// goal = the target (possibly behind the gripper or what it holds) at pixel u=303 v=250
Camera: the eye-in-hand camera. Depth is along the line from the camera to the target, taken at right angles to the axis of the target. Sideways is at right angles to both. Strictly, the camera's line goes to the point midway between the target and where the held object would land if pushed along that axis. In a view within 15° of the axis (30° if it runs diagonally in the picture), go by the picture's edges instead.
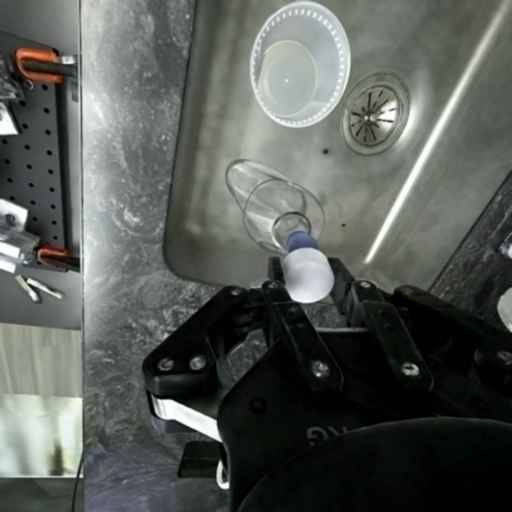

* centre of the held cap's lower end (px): [304, 268]
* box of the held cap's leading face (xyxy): [280, 247, 328, 287]
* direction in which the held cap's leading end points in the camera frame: [0.00, -0.49, 0.87]
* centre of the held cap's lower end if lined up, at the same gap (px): [305, 253]
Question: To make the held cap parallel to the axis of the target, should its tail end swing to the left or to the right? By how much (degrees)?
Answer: 6° right
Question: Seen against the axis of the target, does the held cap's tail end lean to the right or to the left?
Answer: left
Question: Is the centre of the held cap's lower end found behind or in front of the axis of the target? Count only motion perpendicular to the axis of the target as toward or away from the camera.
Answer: behind
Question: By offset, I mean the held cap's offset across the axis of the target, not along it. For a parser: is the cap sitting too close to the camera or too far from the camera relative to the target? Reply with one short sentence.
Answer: It is too far from the camera.
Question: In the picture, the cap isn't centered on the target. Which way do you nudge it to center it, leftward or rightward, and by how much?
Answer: Rightward, 6.1 mm
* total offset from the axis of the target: 1.16 cm
